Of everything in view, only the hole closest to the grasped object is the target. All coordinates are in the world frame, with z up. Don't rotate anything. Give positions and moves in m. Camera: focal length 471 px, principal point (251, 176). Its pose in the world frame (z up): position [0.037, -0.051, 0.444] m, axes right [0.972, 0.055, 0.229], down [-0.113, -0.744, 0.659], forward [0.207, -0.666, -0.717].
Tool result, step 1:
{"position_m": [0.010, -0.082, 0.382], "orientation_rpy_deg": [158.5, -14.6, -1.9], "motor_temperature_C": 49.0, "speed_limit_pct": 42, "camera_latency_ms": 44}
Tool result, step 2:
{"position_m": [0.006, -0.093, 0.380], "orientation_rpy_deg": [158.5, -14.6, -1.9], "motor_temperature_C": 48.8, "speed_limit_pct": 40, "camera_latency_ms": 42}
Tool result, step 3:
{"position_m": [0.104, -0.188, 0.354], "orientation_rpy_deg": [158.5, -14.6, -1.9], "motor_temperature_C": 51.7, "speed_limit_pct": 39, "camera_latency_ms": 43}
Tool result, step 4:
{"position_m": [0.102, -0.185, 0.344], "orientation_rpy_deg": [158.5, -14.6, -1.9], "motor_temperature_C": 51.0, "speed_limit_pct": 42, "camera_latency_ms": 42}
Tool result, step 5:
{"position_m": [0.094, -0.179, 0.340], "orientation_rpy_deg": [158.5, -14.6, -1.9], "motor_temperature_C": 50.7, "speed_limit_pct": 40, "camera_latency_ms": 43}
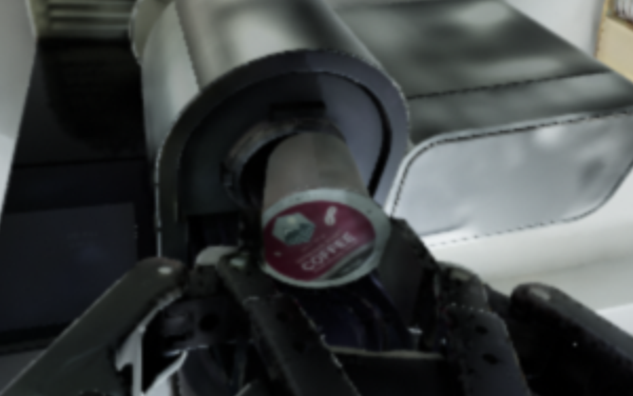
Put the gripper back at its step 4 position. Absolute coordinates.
[0.102, -0.185, 0.344]
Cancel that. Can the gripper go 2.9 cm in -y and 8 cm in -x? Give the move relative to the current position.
[-0.080, -0.029, 0.000]
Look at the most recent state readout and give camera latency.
43 ms
